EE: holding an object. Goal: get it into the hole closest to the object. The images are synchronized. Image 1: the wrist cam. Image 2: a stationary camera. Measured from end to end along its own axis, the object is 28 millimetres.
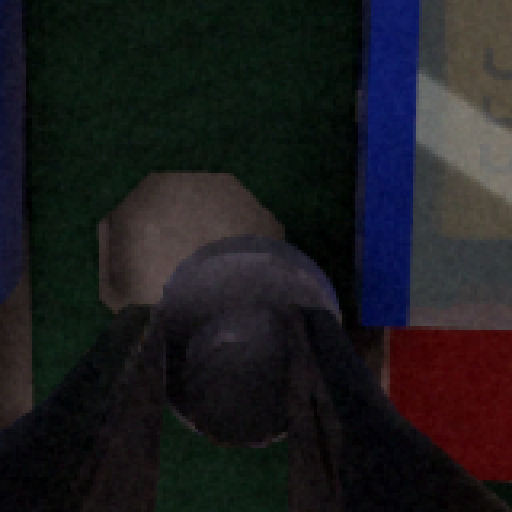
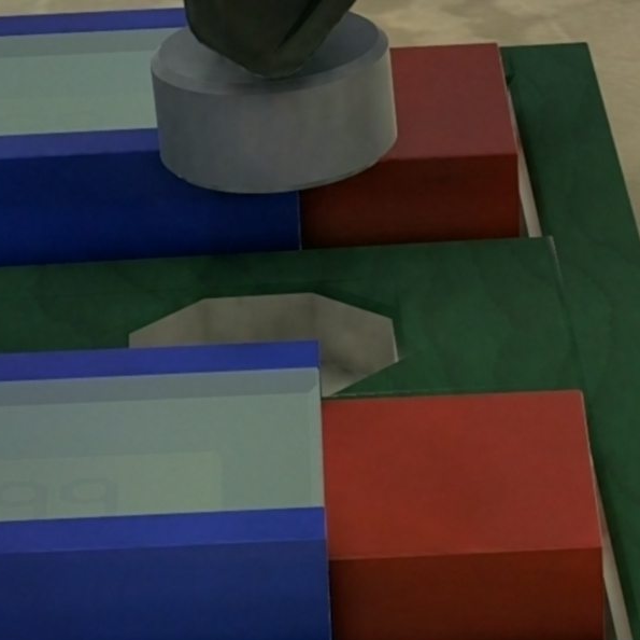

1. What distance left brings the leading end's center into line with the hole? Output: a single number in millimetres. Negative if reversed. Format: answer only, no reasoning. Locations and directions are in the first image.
+10.4
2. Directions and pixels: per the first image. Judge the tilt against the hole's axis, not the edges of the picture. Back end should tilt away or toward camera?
away
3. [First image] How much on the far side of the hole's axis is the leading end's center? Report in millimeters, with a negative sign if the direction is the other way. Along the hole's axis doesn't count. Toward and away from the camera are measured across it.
+0.9
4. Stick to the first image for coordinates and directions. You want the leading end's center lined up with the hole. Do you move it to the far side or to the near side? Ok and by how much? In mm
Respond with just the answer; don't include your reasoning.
near side, 0.9 mm
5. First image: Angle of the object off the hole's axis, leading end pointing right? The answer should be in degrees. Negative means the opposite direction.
-0.2
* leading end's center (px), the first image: (248, 323)
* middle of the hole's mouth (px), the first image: (190, 264)
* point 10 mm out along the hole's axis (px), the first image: (183, 284)
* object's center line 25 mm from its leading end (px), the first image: (242, 384)
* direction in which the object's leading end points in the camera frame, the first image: [0.01, -0.10, 0.99]
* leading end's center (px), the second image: (279, 151)
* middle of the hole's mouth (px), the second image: (262, 340)
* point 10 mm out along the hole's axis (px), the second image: (258, 256)
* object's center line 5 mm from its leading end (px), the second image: (275, 108)
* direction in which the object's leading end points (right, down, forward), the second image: [0.08, 0.91, 0.41]
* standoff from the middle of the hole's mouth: 18.1 mm
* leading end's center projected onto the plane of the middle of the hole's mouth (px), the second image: (287, 302)
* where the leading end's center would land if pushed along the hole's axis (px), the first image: (253, 284)
